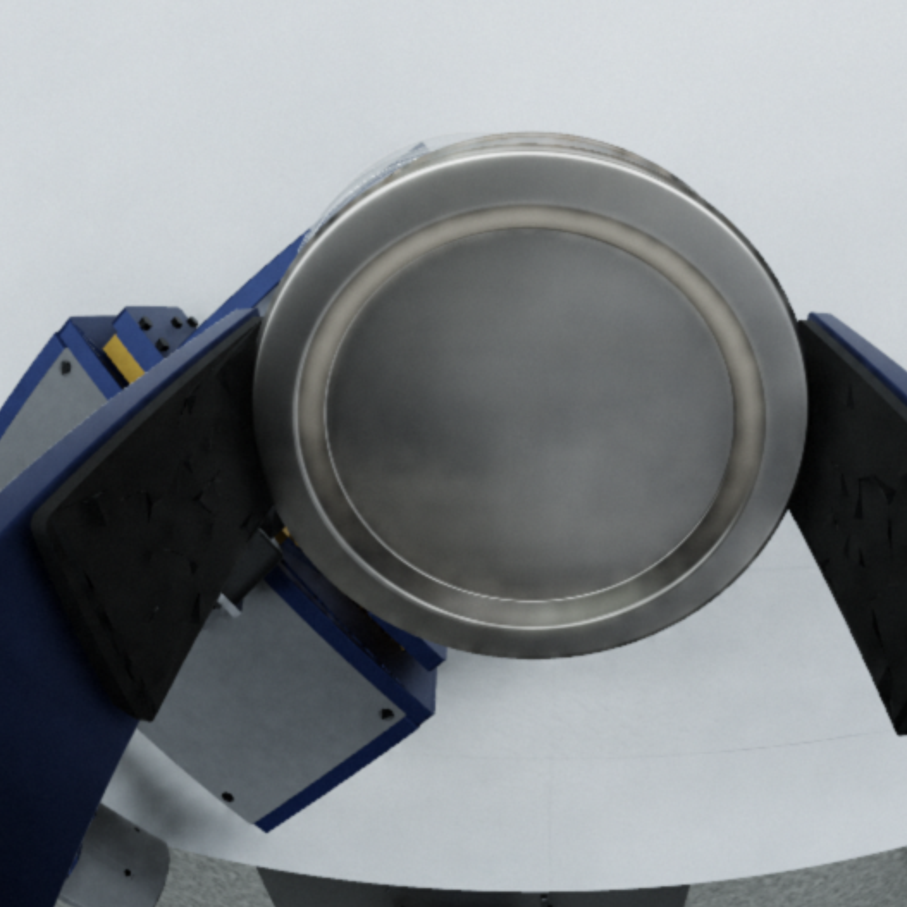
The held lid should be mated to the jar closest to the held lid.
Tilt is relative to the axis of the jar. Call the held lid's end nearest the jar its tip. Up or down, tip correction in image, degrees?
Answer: Down 11°
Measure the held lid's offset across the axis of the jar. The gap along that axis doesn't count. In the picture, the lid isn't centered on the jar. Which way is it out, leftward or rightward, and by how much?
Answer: Rightward, 12.4 mm
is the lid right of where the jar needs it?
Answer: yes
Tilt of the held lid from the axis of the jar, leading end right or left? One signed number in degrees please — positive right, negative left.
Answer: +1
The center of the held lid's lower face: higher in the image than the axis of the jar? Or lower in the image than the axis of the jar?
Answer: lower
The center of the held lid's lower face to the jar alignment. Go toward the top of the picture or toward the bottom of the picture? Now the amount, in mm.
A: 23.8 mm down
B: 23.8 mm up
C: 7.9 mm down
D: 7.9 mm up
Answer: D
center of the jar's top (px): [455, 328]
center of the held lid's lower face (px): [531, 388]
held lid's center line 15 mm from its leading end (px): [528, 432]
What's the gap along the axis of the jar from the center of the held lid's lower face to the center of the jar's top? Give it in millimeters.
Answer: Hard to tell when looking along the axis: roughly 1 to 12 mm. A side view would settle it.
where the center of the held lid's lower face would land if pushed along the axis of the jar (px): [532, 376]
